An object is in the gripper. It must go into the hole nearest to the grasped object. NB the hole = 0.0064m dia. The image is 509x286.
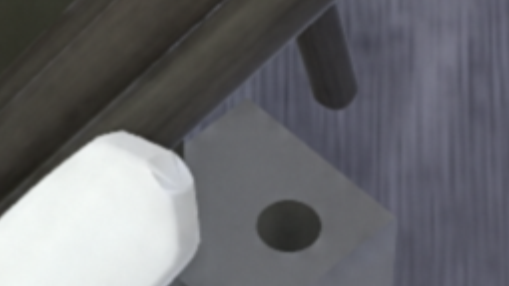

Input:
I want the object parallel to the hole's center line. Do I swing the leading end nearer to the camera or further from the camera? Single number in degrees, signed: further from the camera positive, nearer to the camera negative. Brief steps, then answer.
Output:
Leading end at (338, 97)
10 mm back along its center line: (319, 30)
If it were straight, that would be at (341, 28)
The difference has a component of 1.8 px nearer to the camera
At about 8.43 px/mm, that's 1.8 / 8.43 = 0.2 mm
Its upper end leans asin(0.2 / 10) = 1° that way, so its leading end points further from the camera
Final answer: -1
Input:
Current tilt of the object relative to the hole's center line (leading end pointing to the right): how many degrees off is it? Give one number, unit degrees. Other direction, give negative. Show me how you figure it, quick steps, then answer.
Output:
Leading end at (338, 97)
10 mm back along its center line: (319, 30)
If it were straight, that would be at (341, 28)
The difference has a component of 22.4 px to the left
At about 10.99 px/mm, that's 22.4 / 10.99 = 2.0 mm
Its upper end leans asin(2.0 / 10) = 12° that way, so its leading end points to the right
Final answer: 12
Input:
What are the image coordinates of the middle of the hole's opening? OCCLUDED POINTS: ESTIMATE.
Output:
(288, 226)
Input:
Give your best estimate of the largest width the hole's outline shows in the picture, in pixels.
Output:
65 px
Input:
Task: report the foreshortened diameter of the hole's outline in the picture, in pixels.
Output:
52 px
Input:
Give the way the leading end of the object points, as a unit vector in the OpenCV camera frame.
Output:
[0.23, 0.56, 0.79]
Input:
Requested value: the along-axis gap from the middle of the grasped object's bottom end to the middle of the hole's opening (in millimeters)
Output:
20.5 mm
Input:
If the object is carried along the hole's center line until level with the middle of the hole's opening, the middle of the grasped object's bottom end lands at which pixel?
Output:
(331, 228)
